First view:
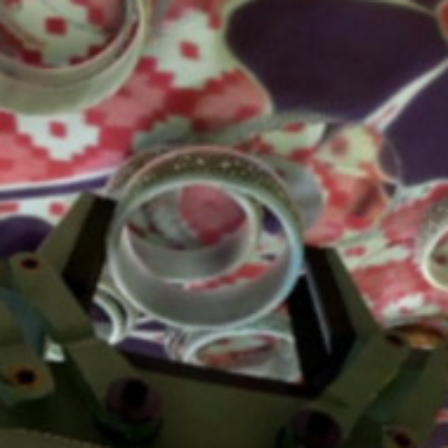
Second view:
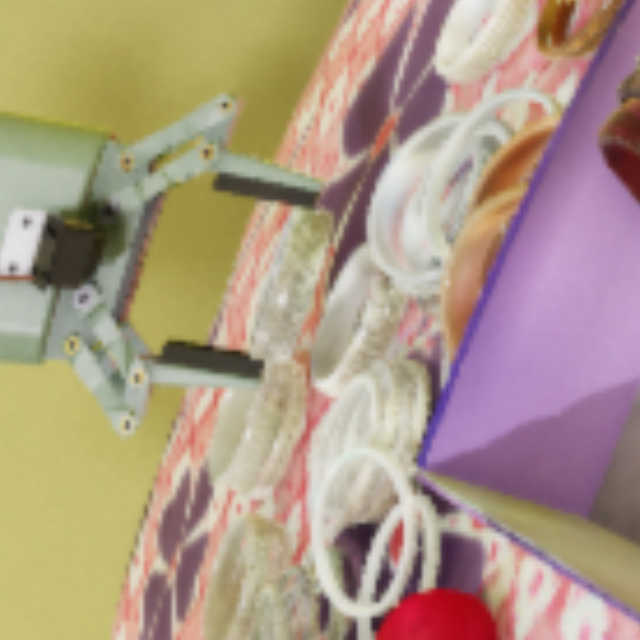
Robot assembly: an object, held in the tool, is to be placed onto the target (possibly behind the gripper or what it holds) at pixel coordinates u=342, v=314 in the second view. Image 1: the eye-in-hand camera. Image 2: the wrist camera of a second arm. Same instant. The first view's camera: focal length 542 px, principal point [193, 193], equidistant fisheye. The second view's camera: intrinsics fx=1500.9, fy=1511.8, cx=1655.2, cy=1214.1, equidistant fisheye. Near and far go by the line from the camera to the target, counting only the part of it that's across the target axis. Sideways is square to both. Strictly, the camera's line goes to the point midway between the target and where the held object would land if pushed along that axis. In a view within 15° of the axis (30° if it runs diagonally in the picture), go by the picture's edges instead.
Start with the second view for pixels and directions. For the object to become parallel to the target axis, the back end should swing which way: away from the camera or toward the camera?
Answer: toward
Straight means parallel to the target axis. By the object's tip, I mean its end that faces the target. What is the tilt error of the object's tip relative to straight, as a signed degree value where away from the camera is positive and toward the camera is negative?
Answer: -11.5°
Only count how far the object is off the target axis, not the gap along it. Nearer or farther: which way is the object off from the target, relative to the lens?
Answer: Farther
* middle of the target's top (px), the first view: [179, 234]
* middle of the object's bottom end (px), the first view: [205, 228]
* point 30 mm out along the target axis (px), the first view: [175, 295]
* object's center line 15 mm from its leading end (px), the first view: [204, 254]
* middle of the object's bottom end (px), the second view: [308, 287]
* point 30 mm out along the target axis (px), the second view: [283, 299]
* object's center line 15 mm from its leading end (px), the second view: [278, 282]
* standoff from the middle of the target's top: 14 mm
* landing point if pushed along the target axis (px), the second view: [335, 294]
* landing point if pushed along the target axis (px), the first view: [206, 200]
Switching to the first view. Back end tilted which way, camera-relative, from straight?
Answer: Toward the camera.
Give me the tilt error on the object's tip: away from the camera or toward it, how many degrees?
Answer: Away from the camera, 11.9°
